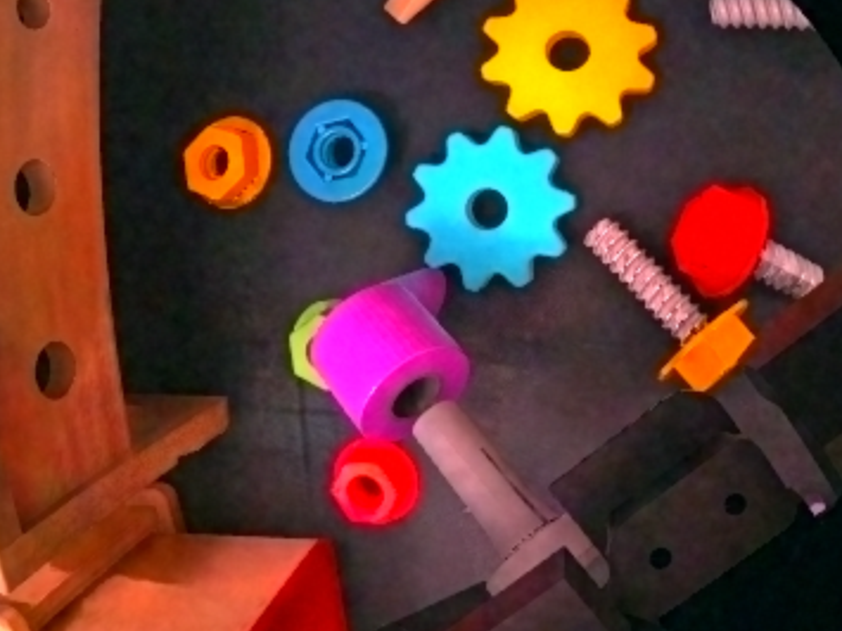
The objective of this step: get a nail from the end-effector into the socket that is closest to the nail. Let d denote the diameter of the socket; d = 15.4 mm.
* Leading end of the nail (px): (433, 417)
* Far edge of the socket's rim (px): (425, 408)

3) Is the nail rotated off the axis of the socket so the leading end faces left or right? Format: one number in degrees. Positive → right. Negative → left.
-0.2

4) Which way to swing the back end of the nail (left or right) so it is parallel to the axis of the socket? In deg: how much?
0.2° left
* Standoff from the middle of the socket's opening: 7.2 mm
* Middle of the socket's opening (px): (416, 397)
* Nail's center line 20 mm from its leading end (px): (477, 472)
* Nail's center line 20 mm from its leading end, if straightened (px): (476, 470)
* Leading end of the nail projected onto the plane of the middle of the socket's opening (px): (418, 399)
